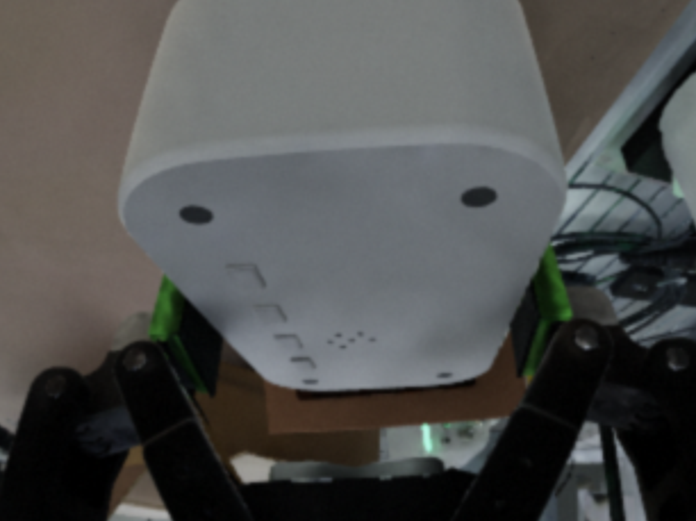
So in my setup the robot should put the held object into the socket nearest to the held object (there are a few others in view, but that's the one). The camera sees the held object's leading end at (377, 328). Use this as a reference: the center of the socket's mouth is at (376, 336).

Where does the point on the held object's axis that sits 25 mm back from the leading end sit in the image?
(372, 303)
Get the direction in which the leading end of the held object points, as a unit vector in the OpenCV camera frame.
[0.01, 0.41, 0.91]
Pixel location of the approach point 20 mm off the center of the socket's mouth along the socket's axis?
(361, 334)
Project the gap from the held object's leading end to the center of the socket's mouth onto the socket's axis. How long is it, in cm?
Hard to tell at this size: about 1.40 to 3.80 cm. A closer look would settle it.
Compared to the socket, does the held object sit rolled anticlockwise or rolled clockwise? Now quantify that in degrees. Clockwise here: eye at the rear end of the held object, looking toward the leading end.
clockwise, 1 degree
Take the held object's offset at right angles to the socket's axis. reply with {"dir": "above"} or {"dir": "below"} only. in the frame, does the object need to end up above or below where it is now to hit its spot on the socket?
{"dir": "below"}
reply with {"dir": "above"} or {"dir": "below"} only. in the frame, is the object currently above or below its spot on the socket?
{"dir": "above"}
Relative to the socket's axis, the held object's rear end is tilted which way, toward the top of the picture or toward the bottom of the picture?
up
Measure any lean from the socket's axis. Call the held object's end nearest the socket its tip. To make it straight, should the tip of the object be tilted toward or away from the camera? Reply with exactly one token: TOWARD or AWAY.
TOWARD
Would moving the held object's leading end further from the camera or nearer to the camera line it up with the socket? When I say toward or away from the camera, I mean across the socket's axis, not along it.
further
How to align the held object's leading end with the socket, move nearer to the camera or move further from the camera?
further
